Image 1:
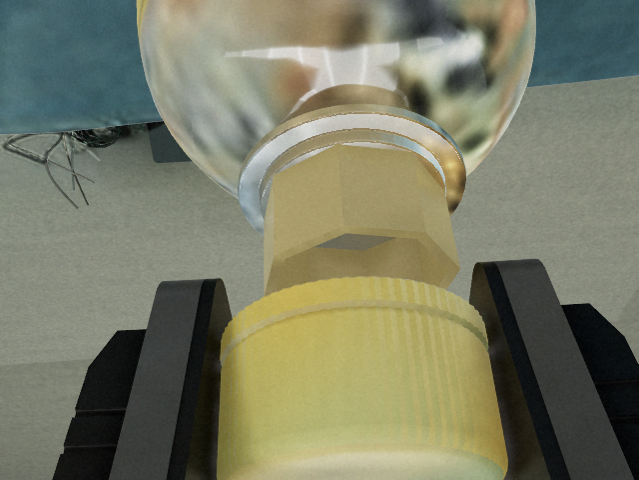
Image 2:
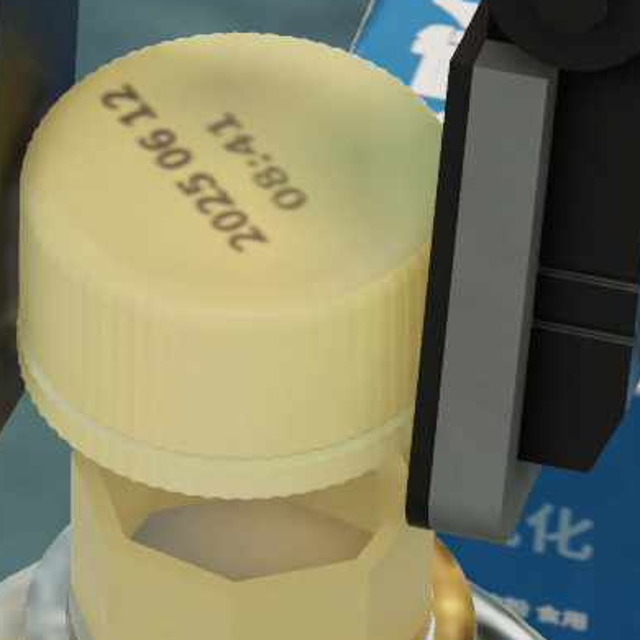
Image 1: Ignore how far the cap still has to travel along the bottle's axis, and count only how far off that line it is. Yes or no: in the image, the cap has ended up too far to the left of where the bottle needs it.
Yes
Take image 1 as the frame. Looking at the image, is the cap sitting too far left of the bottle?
Yes
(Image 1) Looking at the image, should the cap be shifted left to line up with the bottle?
No
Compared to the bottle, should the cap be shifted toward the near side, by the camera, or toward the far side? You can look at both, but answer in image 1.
Toward the far side, 1.8 mm.
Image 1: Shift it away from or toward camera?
Away
